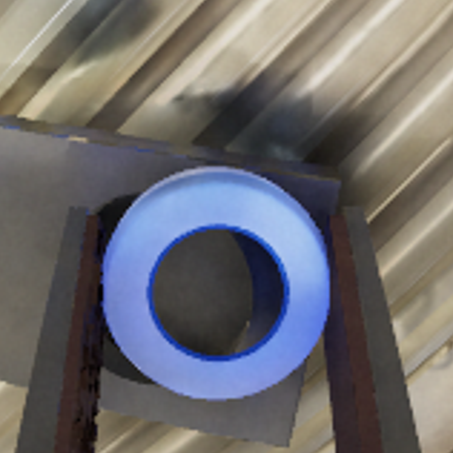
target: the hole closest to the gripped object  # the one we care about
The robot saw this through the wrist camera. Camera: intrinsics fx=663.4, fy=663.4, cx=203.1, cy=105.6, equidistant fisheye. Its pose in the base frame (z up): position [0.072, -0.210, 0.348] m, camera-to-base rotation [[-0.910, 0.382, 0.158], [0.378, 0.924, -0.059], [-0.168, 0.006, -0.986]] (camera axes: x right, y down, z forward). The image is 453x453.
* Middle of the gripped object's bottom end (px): (214, 274)
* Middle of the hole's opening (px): (151, 293)
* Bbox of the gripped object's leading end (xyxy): [107, 167, 321, 376]
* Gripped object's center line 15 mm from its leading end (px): (217, 288)
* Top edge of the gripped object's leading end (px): (214, 166)
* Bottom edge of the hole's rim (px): (153, 385)
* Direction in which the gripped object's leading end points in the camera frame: [-0.01, 0.09, 1.00]
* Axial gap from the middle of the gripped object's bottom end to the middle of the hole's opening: 7 mm
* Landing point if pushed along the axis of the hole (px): (220, 266)
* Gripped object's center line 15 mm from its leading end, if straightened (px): (202, 295)
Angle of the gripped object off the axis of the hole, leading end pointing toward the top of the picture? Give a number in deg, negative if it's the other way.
-5
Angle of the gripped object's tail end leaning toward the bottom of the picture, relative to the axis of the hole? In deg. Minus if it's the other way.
-5
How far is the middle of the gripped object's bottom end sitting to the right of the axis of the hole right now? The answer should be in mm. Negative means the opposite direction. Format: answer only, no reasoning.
+15
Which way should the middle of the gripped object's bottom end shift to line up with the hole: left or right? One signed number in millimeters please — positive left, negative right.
+15
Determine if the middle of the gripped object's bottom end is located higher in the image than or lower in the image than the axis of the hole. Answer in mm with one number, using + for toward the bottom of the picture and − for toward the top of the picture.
-7
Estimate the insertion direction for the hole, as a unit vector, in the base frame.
[0.00, 0.00, -1.00]
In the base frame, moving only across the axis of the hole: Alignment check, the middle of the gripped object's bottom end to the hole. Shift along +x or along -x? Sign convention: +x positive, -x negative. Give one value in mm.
+17
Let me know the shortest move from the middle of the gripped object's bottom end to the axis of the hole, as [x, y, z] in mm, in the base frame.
[16.7, 0.5, 0.0]
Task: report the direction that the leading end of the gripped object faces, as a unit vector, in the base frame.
[0.20, 0.02, -0.98]
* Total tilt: 12°
